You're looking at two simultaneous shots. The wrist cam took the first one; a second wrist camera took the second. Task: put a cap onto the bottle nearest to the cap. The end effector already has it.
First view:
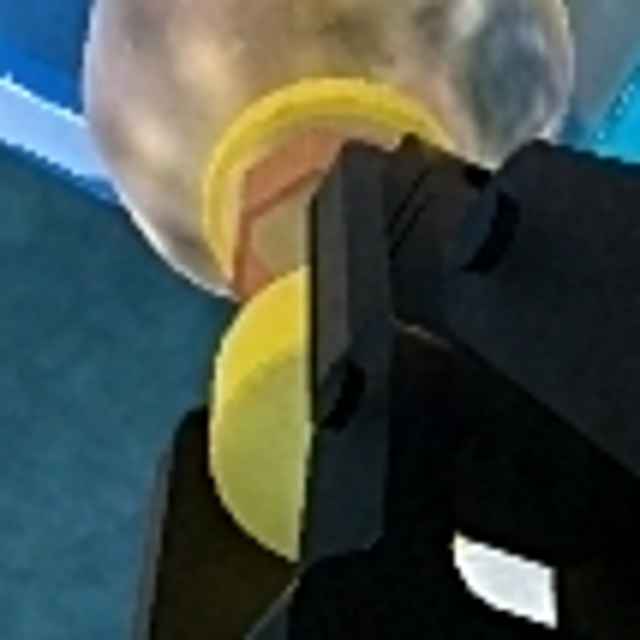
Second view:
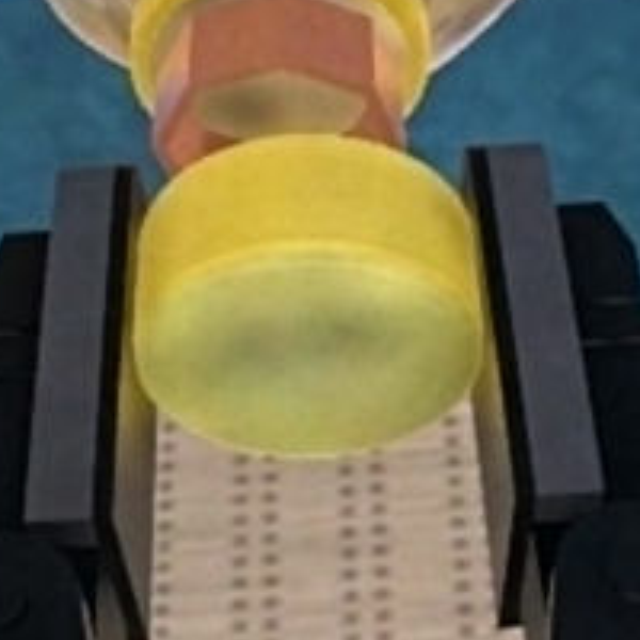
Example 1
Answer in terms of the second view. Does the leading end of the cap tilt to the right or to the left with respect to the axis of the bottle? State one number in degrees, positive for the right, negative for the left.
0
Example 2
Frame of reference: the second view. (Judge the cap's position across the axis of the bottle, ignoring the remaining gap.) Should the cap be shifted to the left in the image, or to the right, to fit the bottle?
It should be shifted to the left.
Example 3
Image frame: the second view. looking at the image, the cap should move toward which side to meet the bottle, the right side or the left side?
the left side
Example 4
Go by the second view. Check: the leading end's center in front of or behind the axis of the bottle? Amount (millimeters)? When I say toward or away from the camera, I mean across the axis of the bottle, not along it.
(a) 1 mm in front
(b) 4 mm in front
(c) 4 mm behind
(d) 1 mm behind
b
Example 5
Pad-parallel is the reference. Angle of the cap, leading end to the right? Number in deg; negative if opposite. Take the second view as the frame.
1
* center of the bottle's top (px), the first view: [339, 267]
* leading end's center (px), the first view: [363, 376]
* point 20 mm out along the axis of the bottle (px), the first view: [346, 376]
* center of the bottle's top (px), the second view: [279, 149]
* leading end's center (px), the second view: [306, 242]
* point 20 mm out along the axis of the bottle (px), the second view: [278, 316]
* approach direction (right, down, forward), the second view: [-0.03, -0.80, 0.60]
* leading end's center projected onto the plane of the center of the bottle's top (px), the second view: [305, 122]
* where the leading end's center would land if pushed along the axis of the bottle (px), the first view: [357, 298]
